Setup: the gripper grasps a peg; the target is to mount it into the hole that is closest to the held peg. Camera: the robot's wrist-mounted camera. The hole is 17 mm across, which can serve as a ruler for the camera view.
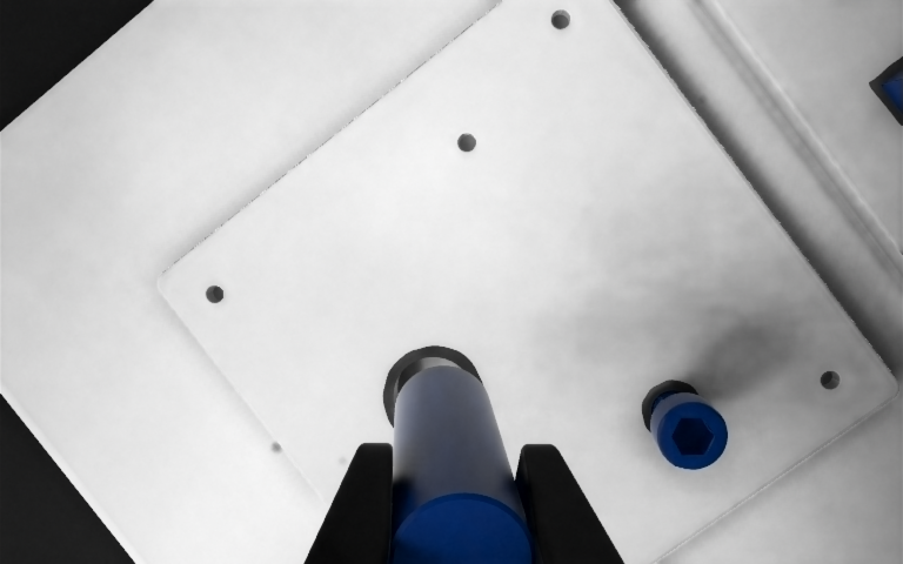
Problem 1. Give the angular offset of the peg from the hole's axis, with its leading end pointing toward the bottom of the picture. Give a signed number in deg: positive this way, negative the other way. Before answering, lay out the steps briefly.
Leading end at (443, 411)
30 mm back along its center line: (452, 488)
If it were straight, that would be at (424, 468)
The difference has a component of 19.7 px toward the bottom of the picture
At about 7.4 px/mm, that's 19.7 / 7.4 = 2.7 mm
Its back end leans asin(2.7 / 30) = 5° that way, so its leading end points toward the top of the picture
Answer: -5
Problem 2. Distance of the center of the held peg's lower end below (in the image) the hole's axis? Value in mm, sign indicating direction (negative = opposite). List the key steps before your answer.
Leading end at (443, 411), hole at (433, 397)
Gap along the axis ≈ 33.8 mm
Pushed straight in, it lands at (456, 370)
Its miss has a component of 27.2 px toward the top of the picture
Scale that way ≈ 4.71 px/mm
Offset = 27.2 / 4.71 = 5.8 mm
Answer: -5.8
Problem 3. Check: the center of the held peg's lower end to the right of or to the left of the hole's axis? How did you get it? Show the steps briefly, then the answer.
Leading end at (443, 411), hole at (433, 397)
Gap along the axis ≈ 33.8 mm
Pushed straight in, it lands at (456, 370)
Its miss has a component of 22.4 px to the right
Scale that way ≈ 4.78 px/mm
Offset = 22.4 / 4.78 = 4.7 mm
Answer: Right
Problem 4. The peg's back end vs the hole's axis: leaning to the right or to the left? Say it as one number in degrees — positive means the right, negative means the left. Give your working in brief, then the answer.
Leading end at (443, 411)
30 mm back along its center line: (452, 488)
If it were straight, that would be at (424, 468)
The difference has a component of 28.0 px to the right
At about 7.59 px/mm, that's 28.0 / 7.59 = 3.7 mm
Its back end leans asin(3.7 / 30) = 7° that way, so its leading end points to the left
Answer: 7
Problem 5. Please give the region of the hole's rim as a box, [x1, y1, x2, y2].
[393, 357, 474, 437]
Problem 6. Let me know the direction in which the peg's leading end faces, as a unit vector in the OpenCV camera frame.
[-0.05, -0.18, 0.98]
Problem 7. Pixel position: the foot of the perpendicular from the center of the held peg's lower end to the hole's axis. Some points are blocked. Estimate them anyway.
(415, 444)
